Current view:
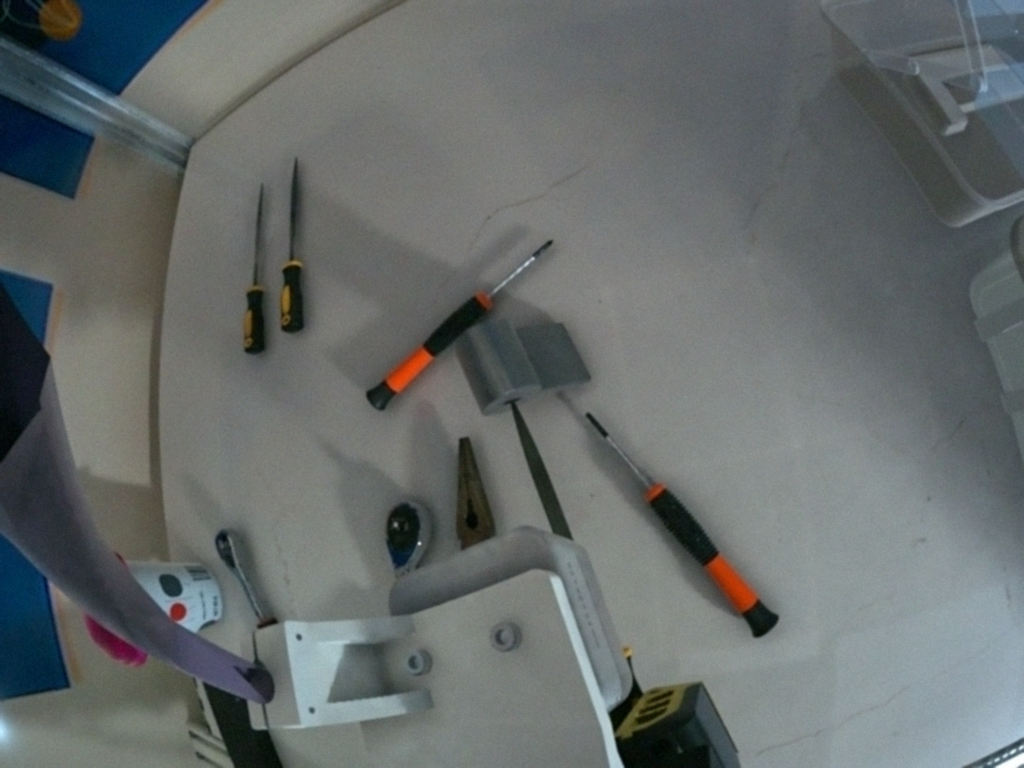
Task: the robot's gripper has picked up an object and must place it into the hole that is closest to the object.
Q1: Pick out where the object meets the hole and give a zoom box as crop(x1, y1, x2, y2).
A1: crop(470, 350, 570, 450)
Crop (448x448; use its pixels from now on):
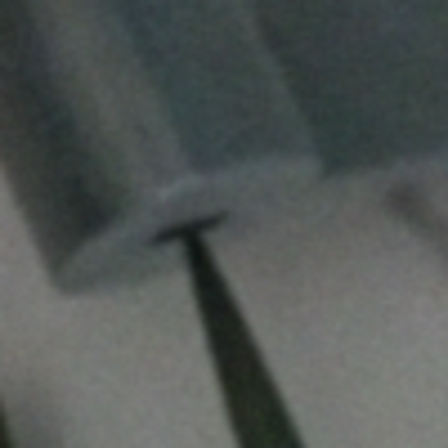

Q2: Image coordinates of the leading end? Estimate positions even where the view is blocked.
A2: [191, 237]

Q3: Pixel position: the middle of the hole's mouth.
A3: [188, 229]

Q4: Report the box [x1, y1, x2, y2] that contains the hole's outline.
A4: [142, 210, 235, 248]

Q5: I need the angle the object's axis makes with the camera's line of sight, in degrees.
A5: 66°

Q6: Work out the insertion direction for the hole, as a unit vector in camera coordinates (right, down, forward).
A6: [-0.41, -0.87, 0.28]

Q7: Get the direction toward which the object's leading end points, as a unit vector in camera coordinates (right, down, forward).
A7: [-0.32, -0.84, 0.43]

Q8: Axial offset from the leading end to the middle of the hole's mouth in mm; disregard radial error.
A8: 2.3 mm

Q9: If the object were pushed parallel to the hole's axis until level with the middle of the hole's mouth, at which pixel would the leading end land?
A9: [182, 217]

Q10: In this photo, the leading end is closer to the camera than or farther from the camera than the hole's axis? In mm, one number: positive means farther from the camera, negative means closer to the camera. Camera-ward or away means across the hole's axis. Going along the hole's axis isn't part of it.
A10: -5.6

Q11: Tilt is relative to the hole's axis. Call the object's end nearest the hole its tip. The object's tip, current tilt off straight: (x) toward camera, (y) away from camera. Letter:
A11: y

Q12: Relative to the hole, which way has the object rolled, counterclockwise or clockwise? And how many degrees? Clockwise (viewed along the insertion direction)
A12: Hard to tell from this view: probably between 30° clockwise and 4° counterclockwise. I'd look again from closer, or from another side.

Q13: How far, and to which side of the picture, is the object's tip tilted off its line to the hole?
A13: 4° to the right

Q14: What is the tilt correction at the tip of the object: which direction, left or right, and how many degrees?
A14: Left, 4°

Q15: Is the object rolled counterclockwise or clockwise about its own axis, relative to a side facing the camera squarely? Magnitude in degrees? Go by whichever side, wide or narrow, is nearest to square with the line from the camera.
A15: Hard to tell from this view: probably between 45° clockwise and 11° clockwise. I'd look again from closer, or from another side.

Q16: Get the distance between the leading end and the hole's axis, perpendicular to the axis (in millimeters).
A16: 5.6 mm
